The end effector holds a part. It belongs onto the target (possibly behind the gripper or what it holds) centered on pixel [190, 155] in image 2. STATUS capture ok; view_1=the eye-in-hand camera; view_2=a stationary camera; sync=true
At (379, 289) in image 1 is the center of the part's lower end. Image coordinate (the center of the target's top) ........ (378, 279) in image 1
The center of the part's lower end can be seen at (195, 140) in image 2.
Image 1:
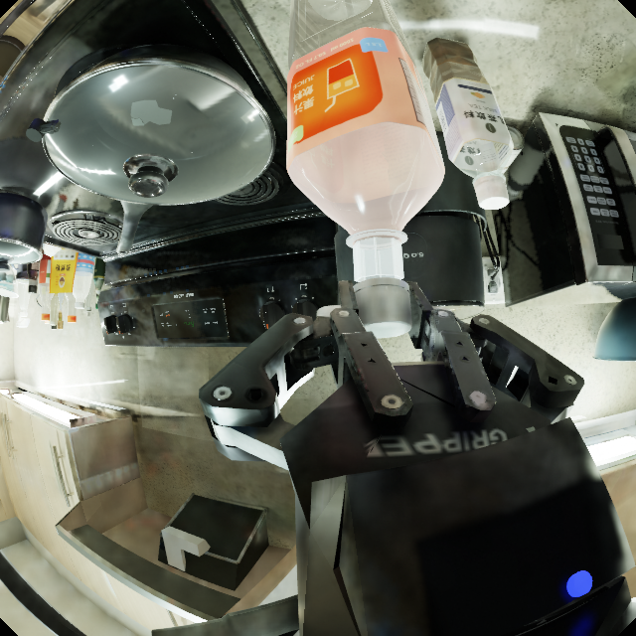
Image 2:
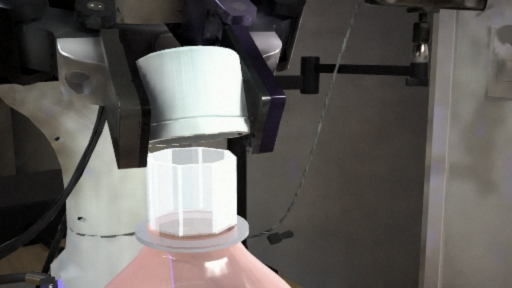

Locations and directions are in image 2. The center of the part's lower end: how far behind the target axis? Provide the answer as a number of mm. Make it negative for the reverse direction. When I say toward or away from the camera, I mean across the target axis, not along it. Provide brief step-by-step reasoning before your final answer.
Image 2: leading end at (195, 140), target at (190, 155)
Image 1: leading end at (379, 289), target at (378, 279)
Let g be the gap along the axis, d the offset away from image 2's camera, and s the offset to the right in image 2
s ≈ 1.5 mm
In image 2 it looks 4.3 mm out along the axis: 0.98 g + 0.19 d = 4.3
In image 1 it looks 0.3 mm across the axis (right is positive): 0.45 d + 0.89 s = 0.3
Solving: g = 4.8 mm, d = -2.3 mm
So: -2.3
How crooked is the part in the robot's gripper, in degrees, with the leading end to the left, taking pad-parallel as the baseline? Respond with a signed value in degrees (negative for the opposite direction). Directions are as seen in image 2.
0
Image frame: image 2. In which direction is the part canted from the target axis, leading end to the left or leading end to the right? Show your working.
Leading end at (195, 140)
20 mm back along its center line: (187, 70)
If it were straight, that would be at (193, 68)
The difference has a component of 6.8 px to the left
At about 3.59 px/mm, that's 6.8 / 3.59 = 1.9 mm
Its rear end leans asin(1.9 / 20) = 5° that way, so its leading end points to the right
So: Right
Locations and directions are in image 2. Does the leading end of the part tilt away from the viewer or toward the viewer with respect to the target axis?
Toward
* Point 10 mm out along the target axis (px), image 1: (379, 298)
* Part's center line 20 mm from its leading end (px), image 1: (382, 324)
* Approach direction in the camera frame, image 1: [-0.03, -1.00, 0.07]
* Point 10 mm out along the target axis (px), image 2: (189, 121)
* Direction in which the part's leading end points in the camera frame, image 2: [0.12, 0.99, -0.07]
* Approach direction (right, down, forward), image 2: [0.00, 0.98, 0.17]
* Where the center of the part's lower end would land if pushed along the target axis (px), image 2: (195, 157)
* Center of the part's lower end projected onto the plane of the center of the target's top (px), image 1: (379, 280)
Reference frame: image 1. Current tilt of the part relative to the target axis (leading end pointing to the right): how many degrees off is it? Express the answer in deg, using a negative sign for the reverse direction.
-2
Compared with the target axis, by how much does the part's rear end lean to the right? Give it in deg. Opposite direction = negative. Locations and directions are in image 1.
2
